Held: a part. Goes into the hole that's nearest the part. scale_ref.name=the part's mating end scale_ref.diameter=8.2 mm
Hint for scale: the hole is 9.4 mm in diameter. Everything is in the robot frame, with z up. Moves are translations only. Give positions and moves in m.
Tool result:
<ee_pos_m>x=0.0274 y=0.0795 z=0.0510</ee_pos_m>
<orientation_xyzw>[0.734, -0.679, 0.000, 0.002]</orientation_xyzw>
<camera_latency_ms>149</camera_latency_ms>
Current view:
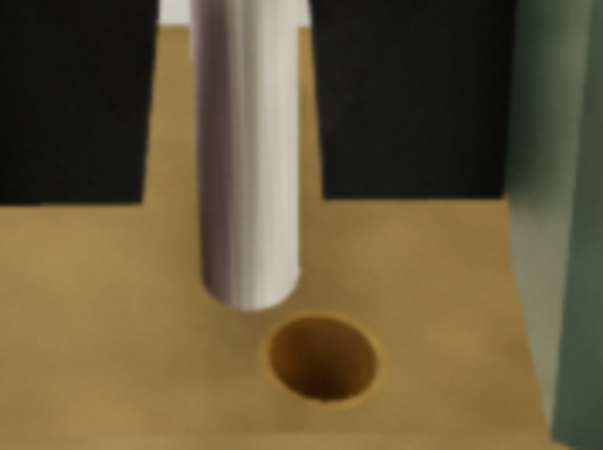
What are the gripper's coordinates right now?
x=0.0274 y=0.0795 z=0.0510
